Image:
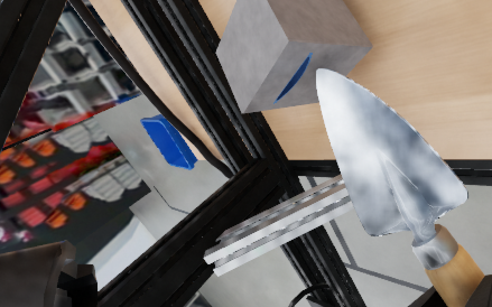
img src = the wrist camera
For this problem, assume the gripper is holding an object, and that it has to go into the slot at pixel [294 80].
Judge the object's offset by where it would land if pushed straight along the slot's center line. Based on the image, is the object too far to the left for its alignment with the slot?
No
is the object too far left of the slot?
no
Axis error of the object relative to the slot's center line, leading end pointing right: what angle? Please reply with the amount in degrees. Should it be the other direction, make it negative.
-6
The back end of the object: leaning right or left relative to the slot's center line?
Right
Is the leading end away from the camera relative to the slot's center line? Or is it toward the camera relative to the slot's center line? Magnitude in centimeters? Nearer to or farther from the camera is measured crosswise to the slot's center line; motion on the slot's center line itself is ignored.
Toward, 0.40 cm
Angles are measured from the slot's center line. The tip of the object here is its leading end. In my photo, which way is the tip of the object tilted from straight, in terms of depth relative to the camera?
Toward the camera
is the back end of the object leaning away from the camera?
yes
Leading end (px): (317, 69)
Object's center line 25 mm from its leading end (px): (350, 115)
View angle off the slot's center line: 63 degrees
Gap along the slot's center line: 0.28 cm
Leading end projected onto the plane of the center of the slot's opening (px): (314, 64)
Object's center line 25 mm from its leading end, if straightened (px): (344, 117)
